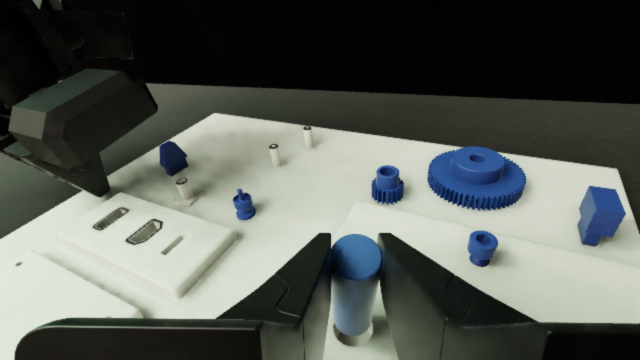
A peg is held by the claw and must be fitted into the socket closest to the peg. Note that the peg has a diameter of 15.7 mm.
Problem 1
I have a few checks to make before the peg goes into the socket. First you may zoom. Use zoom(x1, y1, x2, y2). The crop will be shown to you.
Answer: zoom(270, 140, 490, 360)
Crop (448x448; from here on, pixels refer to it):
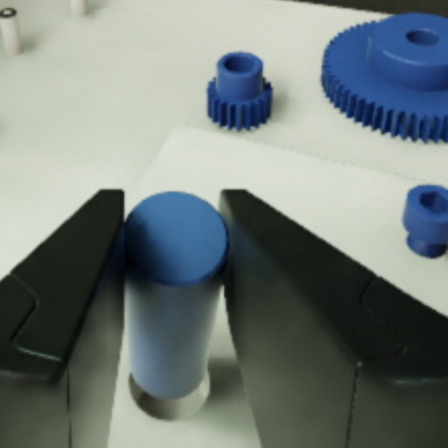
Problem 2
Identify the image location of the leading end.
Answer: [167, 359]
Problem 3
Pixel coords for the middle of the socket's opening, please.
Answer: [169, 380]
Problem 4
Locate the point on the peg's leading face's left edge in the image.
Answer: [128, 360]
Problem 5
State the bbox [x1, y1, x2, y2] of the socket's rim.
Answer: [129, 345, 209, 420]
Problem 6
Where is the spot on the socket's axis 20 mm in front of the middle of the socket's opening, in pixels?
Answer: [164, 323]
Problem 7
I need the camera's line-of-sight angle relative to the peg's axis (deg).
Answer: 20°
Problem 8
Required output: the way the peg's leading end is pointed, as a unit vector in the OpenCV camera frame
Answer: [0.05, 0.68, 0.73]
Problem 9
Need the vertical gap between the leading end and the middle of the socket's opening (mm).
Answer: 10.4 mm
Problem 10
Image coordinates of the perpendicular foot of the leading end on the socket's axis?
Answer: [166, 352]
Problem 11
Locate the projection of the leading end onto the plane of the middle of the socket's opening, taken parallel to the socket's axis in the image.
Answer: [169, 387]
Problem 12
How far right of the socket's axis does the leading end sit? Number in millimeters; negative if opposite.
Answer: 0.0
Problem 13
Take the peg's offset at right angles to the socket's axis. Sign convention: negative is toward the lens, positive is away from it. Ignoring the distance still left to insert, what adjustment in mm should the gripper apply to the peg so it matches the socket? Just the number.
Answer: 1.5
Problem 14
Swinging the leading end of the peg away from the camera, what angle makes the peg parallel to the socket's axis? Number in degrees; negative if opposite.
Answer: -12
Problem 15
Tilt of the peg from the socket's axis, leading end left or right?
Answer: left
